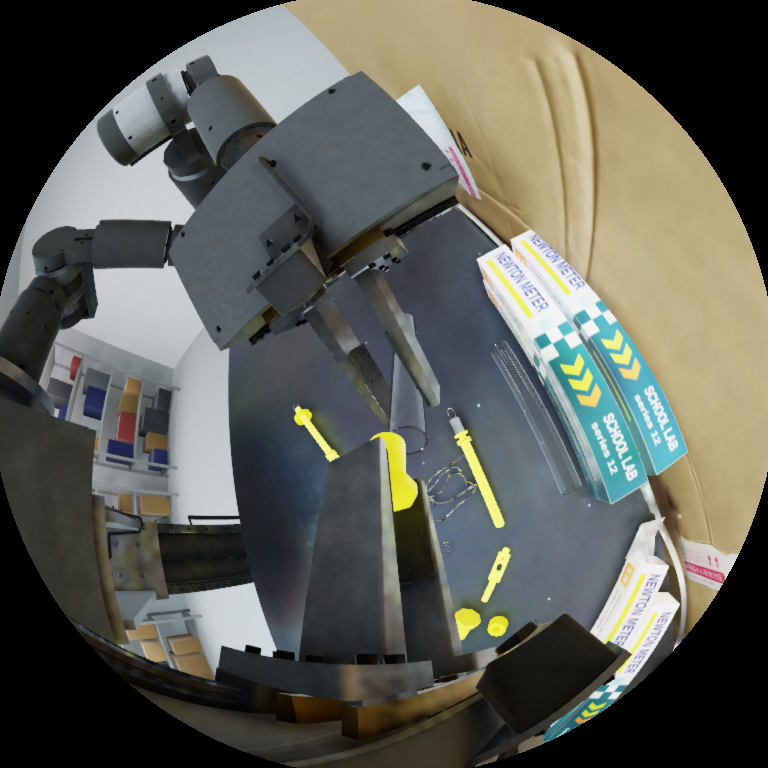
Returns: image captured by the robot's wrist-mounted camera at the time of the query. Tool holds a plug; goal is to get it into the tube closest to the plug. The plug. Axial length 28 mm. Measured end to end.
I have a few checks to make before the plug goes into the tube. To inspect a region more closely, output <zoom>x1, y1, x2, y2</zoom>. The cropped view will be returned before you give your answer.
<zoom>320, 350, 450, 480</zoom>
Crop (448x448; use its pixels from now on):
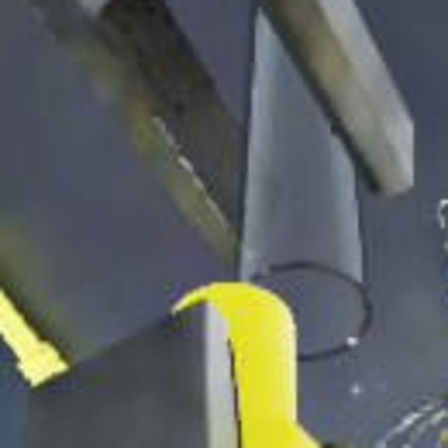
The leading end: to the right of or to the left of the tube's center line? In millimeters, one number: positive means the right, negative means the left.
-9.0
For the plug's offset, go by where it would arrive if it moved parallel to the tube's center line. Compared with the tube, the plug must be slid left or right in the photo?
Right
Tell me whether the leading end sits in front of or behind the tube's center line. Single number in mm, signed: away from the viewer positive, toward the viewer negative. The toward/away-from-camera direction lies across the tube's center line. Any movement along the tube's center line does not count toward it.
0.4
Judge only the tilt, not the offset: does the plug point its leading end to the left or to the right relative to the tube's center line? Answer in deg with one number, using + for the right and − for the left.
-1
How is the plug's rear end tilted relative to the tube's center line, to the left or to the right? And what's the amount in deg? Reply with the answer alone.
1° right
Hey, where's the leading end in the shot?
(232, 324)
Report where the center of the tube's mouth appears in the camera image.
(301, 316)
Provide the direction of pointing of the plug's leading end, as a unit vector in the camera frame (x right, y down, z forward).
[0.04, -0.56, 0.82]
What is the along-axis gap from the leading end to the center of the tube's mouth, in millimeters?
1.4
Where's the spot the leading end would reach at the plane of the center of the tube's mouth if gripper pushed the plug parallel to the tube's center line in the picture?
(232, 316)
